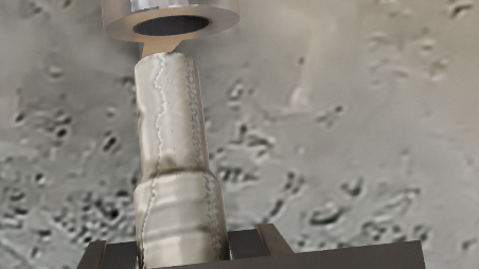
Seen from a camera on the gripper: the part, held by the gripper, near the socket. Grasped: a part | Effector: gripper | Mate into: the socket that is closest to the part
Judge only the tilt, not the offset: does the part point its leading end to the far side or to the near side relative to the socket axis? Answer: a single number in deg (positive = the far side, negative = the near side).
15

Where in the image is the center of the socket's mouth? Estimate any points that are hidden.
(172, 26)

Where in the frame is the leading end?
(165, 66)

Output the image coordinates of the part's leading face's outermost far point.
(167, 79)

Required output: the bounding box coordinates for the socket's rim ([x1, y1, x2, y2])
[136, 15, 209, 35]

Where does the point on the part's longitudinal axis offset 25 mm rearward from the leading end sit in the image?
(173, 150)

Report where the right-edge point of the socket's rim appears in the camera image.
(209, 22)

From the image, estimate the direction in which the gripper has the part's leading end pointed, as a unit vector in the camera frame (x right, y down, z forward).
[-0.10, -0.91, 0.39]

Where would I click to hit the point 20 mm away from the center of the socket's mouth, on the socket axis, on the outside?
(179, 95)

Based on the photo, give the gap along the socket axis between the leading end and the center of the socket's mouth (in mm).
11.3

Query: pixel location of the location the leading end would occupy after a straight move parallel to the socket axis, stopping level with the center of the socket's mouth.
(162, 27)
